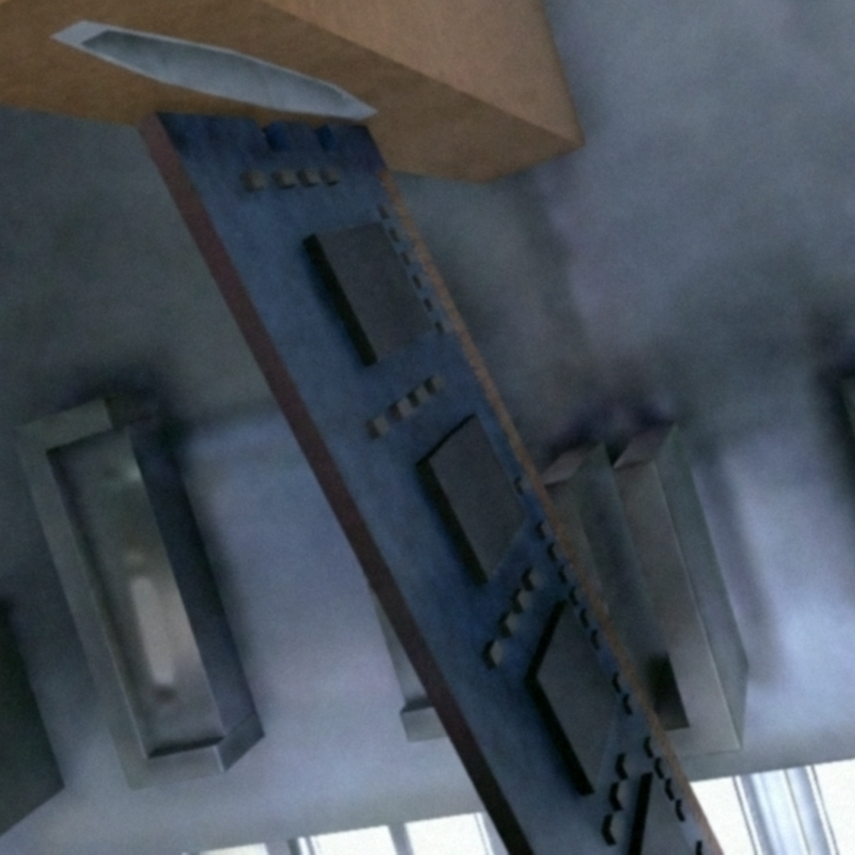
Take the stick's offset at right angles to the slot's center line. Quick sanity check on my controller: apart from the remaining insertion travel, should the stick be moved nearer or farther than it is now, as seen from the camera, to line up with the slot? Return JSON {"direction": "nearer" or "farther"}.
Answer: {"direction": "nearer"}

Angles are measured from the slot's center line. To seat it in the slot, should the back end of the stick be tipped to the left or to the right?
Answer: left

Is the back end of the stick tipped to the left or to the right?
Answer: right
